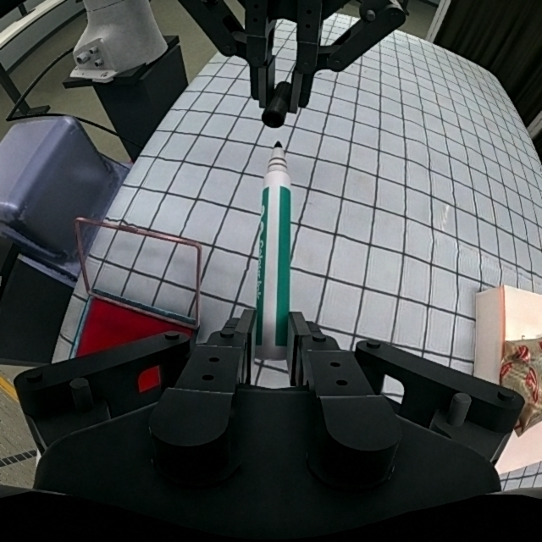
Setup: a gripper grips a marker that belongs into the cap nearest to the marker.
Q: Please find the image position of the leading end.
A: [278, 141]
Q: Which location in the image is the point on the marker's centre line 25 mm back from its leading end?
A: [277, 171]
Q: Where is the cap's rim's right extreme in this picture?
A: [281, 122]
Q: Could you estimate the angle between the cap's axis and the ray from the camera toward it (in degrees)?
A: 41
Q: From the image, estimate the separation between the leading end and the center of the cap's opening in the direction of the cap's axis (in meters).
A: 0.0174
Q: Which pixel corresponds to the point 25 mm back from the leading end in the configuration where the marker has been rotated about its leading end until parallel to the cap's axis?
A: [269, 169]
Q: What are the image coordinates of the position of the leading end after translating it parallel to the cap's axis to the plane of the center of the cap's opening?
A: [283, 125]
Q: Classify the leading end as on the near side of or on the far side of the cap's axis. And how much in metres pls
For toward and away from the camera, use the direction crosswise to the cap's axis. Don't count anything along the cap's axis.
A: 0.0016 m to the far side
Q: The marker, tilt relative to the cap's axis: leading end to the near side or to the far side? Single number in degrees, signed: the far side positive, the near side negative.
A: -1
